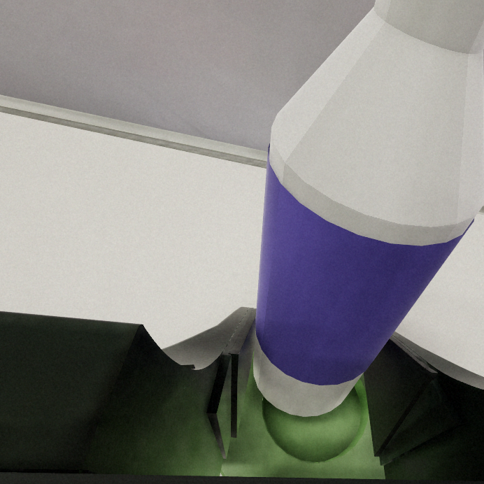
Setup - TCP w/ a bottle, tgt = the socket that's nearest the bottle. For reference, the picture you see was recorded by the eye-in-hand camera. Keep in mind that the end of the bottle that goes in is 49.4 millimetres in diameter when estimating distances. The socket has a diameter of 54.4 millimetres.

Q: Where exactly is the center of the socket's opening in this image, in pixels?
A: (317, 404)
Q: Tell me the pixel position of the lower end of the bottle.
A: (304, 367)
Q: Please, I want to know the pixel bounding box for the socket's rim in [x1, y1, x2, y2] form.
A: [262, 353, 368, 462]
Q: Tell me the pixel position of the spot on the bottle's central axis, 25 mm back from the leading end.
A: (314, 341)
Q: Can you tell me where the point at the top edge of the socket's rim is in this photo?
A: (317, 353)
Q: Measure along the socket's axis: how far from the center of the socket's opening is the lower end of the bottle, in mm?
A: Can't tell exactly from nearly end-on: probably 6 to 23 mm. A look from the side would help.
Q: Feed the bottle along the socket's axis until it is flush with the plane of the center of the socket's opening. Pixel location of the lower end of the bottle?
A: (302, 372)
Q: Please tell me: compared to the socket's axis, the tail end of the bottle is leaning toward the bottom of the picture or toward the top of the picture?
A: Up
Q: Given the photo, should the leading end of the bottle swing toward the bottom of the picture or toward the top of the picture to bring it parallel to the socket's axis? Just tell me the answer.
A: Up
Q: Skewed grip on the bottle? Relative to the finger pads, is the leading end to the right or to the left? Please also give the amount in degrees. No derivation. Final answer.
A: 1 degree left
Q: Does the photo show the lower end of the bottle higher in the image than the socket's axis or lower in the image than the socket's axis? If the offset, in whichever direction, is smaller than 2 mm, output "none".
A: Higher
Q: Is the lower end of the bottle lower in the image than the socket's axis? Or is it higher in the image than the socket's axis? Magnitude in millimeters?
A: 16.4 mm higher
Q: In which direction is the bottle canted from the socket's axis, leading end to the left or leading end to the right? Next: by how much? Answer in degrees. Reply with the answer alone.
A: 1 degree left
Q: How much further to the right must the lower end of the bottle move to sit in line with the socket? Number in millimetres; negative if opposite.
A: 8.0
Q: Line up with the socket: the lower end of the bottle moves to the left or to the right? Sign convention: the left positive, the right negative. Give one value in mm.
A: -8.0
